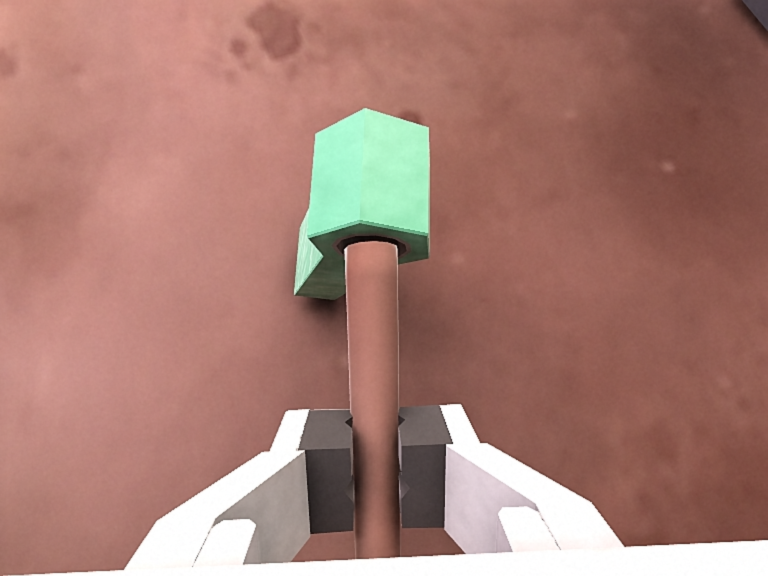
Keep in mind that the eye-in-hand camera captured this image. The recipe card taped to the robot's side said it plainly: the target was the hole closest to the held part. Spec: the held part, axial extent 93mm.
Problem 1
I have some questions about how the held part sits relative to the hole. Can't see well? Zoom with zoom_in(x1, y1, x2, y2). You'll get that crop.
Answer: zoom_in(220, 170, 510, 460)
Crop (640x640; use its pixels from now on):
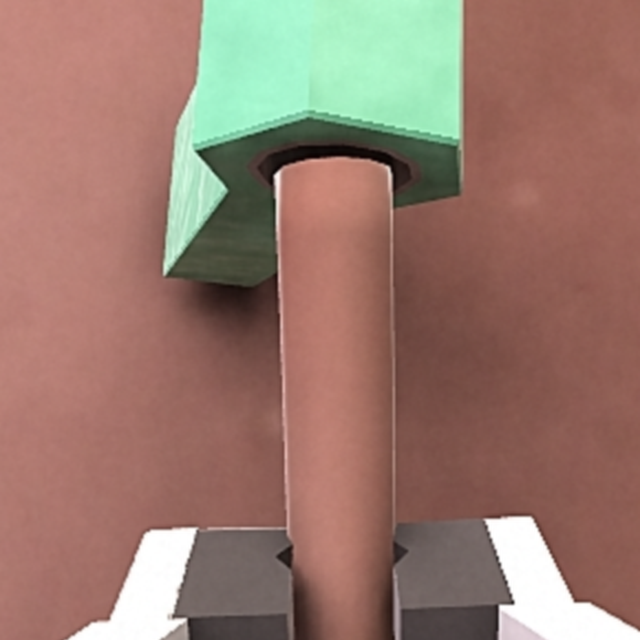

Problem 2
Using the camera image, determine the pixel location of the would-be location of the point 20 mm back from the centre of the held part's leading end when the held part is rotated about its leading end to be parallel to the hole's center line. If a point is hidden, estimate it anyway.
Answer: (325, 372)

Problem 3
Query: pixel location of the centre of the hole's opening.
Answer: (335, 174)

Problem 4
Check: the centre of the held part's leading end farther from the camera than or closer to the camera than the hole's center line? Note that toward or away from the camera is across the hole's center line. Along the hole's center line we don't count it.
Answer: closer

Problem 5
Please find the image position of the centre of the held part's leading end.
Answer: (333, 174)

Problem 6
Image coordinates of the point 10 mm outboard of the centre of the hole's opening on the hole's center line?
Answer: (331, 262)

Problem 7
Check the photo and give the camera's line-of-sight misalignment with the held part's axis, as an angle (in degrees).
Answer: 74

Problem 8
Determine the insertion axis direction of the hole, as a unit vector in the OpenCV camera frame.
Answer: [0.03, -0.97, 0.24]

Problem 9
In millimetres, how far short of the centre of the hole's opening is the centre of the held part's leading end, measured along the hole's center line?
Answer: 3 mm

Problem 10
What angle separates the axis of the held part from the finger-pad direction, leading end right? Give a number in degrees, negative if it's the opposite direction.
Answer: 0

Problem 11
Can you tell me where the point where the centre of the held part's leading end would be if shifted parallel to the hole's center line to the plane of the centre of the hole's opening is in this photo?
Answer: (334, 149)

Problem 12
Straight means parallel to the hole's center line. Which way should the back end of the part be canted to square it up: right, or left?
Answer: It should be canted left.

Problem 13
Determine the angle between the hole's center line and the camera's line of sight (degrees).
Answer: 70

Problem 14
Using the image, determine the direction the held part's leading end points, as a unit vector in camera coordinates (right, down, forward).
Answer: [-0.03, -0.98, 0.17]

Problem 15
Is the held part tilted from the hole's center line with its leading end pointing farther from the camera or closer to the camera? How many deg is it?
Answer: 4° closer

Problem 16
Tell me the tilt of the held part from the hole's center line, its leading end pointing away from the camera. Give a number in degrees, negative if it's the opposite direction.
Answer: -4
